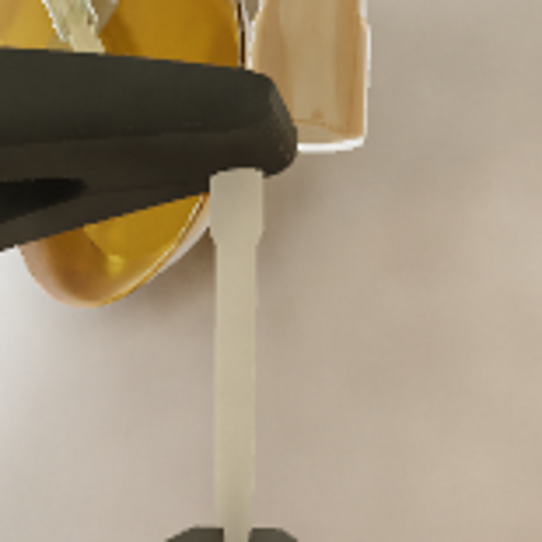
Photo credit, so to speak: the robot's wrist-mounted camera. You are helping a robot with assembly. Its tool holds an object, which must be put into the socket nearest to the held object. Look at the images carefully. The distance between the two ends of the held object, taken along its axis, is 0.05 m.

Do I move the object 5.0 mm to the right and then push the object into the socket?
Not yet. Swing the object's tail end 10° nearer to the camera, pivoting on its leading end. Then make that move, and push it straight in.
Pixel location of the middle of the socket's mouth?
(304, 133)
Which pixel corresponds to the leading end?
(236, 166)
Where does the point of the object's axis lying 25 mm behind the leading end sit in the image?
(234, 483)
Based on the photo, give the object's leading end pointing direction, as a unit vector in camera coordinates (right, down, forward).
[0.01, -0.97, -0.25]
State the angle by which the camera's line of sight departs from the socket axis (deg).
76°
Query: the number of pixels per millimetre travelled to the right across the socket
13.2
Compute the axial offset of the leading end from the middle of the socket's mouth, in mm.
2.7 mm
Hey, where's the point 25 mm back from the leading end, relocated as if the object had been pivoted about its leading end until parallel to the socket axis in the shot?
(228, 496)
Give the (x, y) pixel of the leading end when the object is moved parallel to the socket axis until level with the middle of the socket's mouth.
(237, 132)
